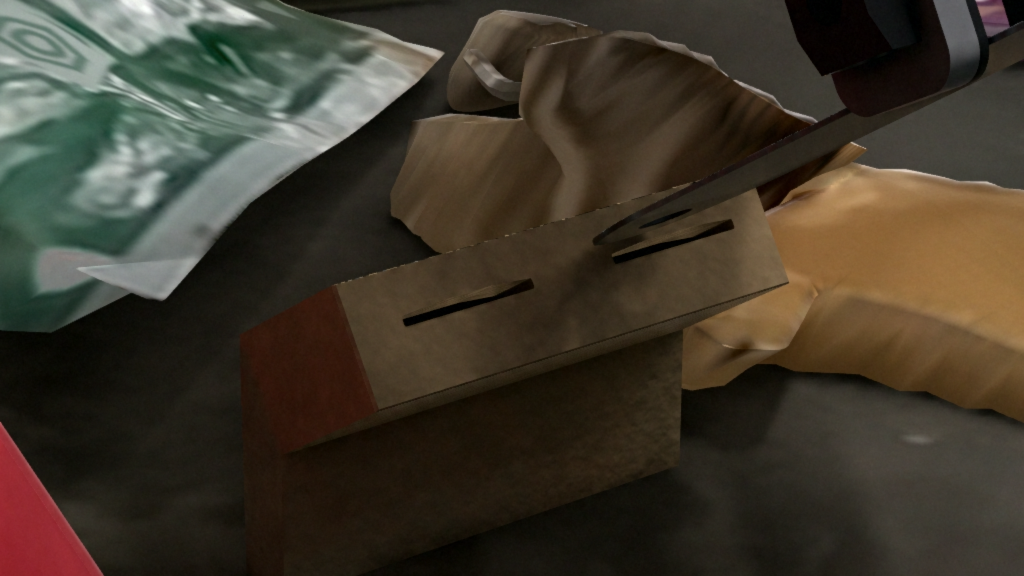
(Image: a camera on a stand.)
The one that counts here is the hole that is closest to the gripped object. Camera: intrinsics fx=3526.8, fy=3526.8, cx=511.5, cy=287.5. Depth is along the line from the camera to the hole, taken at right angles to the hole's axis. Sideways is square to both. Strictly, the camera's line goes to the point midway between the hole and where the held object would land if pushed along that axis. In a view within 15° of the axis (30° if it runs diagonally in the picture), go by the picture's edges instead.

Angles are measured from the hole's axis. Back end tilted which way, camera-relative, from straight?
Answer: Away from the camera.
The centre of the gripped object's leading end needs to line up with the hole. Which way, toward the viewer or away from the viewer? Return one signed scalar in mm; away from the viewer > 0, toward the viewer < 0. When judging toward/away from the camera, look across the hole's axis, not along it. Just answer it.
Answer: 8.6
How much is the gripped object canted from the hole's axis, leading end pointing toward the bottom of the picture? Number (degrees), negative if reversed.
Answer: 0
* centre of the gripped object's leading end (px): (621, 236)
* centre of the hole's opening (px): (673, 239)
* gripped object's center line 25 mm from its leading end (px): (720, 188)
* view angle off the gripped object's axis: 38 deg
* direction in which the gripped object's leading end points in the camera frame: [-0.53, 0.26, 0.81]
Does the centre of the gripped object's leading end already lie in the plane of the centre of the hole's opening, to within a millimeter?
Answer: yes
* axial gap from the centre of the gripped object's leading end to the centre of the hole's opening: 0.8 mm
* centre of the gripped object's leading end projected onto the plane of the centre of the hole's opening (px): (619, 237)
